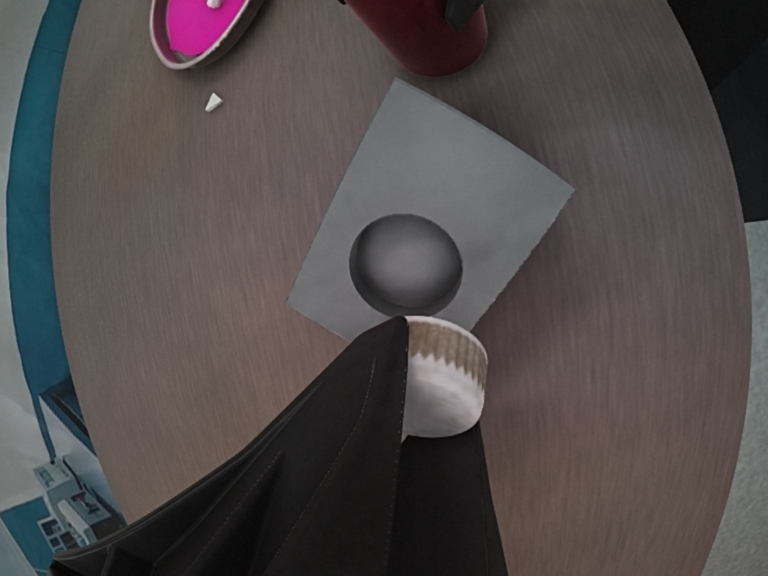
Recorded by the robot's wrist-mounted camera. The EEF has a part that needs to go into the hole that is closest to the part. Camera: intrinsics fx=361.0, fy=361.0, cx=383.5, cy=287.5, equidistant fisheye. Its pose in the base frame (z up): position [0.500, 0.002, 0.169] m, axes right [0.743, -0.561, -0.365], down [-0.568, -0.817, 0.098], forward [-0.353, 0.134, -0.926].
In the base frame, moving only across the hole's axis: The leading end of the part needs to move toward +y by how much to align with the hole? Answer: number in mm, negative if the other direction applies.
13.0
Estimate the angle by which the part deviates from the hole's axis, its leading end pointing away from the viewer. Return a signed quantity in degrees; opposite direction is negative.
-17.0
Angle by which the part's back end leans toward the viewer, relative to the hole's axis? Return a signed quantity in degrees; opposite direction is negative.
-17.0
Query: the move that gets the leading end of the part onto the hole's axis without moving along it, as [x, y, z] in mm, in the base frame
[-1.8, 13.0, 4.7]
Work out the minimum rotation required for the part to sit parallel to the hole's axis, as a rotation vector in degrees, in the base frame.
[-11, 12, 3]
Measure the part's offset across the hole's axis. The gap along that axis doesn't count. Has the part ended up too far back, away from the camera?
Yes
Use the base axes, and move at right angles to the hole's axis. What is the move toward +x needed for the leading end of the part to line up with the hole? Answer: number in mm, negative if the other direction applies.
-1.8
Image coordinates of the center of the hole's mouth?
(404, 270)
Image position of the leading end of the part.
(425, 357)
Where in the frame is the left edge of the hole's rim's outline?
(349, 254)
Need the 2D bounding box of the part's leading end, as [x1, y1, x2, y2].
[365, 314, 487, 390]
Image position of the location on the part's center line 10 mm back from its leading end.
(418, 392)
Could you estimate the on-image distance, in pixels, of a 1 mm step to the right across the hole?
3.2
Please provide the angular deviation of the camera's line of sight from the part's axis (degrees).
54.2
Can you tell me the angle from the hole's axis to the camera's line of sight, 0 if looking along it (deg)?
24.8
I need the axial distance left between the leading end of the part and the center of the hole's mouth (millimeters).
31.1
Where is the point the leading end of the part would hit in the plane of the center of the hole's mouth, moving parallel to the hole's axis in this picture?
(436, 299)
